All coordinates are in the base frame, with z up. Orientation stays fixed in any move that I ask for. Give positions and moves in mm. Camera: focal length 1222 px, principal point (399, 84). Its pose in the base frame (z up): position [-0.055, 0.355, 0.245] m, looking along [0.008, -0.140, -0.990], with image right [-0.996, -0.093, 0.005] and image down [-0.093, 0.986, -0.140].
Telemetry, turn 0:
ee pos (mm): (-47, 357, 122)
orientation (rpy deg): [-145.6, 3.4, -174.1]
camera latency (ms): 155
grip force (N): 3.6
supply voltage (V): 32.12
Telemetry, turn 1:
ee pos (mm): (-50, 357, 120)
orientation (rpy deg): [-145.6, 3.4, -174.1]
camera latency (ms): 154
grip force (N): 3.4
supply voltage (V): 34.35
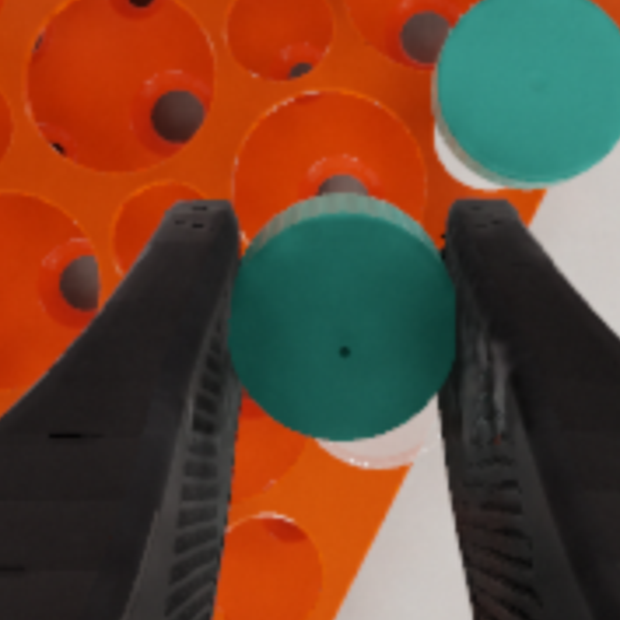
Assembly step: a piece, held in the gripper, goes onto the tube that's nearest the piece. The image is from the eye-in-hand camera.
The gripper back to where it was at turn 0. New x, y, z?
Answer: (-47, 357, 122)
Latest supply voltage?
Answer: 34.35 V
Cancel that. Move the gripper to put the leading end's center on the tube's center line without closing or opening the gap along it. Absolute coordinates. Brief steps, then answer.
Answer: Now at (-50, 357, 120)
Move by (-4, 8, 0)
x: -50 - 4 = -54
y: 357 + 8 = 365
z: 120 + 0 = 120
=> (-54, 365, 120)
